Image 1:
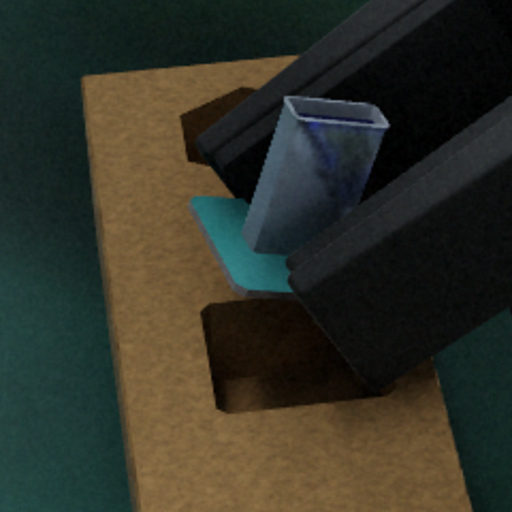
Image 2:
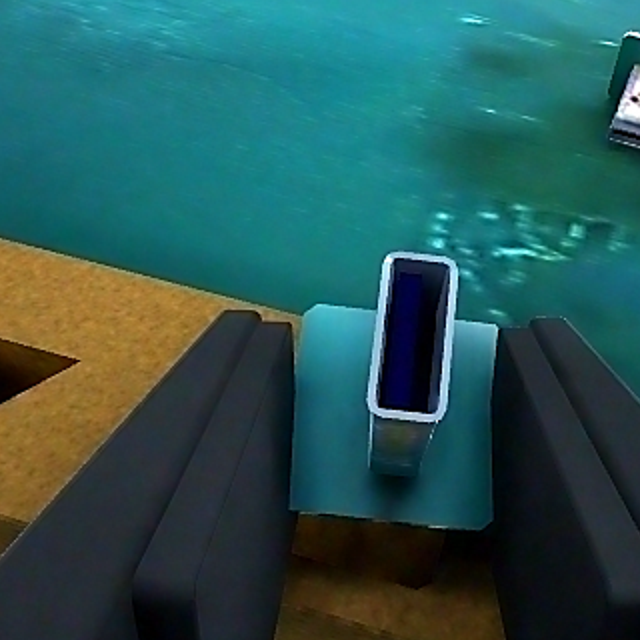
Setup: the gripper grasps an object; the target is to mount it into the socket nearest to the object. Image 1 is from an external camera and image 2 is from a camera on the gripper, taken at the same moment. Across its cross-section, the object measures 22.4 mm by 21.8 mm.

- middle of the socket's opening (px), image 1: [296, 349]
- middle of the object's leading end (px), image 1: [285, 262]
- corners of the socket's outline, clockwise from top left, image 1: [198, 304], [372, 285], [398, 394], [217, 415]
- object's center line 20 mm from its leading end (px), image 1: [330, 132]
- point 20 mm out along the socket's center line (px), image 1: [290, 229]
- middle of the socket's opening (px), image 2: [361, 478]
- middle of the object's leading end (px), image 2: [395, 420]
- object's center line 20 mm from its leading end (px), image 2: [407, 347]
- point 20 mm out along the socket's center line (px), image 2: [367, 368]
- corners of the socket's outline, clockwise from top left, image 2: [305, 382], [475, 428], [429, 593], [231, 535]
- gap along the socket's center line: 12.3 mm
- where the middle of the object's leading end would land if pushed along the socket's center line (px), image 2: [388, 481]
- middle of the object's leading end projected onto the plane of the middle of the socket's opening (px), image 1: [289, 334]
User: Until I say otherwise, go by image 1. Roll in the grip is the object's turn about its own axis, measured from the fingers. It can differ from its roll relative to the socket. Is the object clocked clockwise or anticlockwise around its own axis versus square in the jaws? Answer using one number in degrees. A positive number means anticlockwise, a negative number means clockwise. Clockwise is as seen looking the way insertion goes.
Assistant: -5
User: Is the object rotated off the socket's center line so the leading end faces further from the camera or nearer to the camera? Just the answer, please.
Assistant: nearer
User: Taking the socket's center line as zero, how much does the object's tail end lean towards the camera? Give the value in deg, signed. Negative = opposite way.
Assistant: -7
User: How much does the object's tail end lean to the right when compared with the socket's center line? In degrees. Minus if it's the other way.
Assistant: 19
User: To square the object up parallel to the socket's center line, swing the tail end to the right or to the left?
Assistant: left
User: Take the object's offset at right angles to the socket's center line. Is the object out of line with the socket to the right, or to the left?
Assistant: left
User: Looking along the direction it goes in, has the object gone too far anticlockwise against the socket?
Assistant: Yes
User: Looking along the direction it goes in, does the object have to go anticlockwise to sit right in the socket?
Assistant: No
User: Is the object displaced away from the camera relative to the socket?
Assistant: Yes
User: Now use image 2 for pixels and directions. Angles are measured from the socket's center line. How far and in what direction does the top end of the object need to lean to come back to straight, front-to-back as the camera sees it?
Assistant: 20° away from the camera
